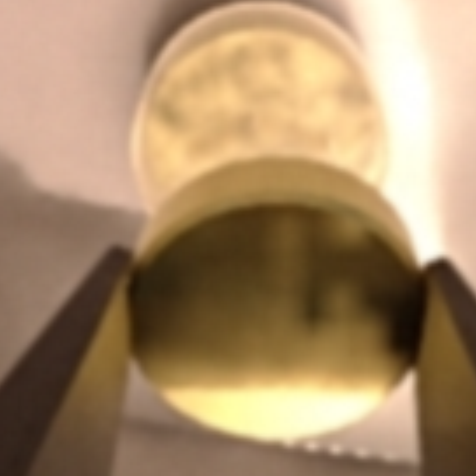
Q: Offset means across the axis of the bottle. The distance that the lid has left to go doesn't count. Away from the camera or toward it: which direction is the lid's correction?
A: Away from the camera.

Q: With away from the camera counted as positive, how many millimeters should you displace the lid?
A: 4.9 mm

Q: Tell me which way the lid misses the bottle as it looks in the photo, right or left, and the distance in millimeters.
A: Right, 2.0 millimeters

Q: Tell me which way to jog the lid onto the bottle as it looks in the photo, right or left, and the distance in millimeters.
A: Left, 2.0 millimeters

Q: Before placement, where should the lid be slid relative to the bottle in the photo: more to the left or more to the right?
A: It should be slid more to the left.
